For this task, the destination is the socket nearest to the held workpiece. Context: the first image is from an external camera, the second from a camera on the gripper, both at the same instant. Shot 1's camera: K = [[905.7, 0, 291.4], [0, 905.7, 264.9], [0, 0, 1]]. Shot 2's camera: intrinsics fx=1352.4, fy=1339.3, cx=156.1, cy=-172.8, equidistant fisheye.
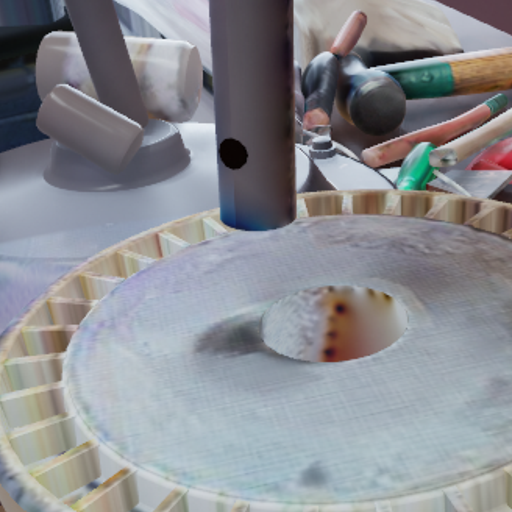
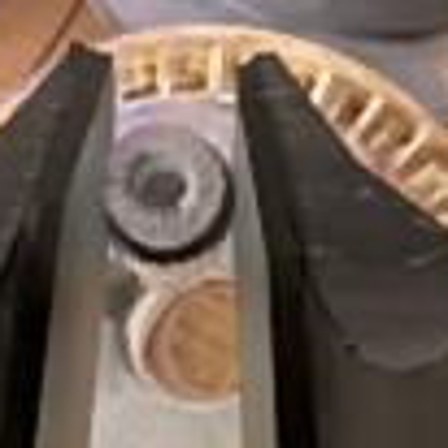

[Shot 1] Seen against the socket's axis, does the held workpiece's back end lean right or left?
right
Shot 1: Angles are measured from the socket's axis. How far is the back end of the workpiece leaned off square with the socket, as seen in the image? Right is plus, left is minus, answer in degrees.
4.0°
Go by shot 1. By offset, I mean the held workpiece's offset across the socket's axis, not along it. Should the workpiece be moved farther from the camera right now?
No
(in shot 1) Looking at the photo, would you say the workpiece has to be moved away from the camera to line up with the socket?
No
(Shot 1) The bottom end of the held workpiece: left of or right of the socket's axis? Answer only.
left
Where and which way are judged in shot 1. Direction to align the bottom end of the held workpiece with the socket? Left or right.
right
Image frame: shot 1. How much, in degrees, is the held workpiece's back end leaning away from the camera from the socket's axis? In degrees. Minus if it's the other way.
2.5
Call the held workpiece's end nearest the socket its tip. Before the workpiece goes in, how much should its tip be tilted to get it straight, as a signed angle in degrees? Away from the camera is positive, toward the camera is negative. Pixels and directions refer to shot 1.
+2.5°
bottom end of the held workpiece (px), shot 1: [258, 217]
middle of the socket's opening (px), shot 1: [332, 321]
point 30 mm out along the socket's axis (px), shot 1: [321, 166]
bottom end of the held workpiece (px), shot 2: [171, 258]
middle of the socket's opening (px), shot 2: [196, 336]
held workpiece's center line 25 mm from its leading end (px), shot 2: [170, 248]
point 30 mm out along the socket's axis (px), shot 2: [184, 333]
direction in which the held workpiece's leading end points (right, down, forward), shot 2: [0.02, 0.38, 0.93]
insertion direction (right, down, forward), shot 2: [0.10, 0.39, 0.92]
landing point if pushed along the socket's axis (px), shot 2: [179, 265]
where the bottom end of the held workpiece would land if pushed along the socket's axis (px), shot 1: [268, 304]
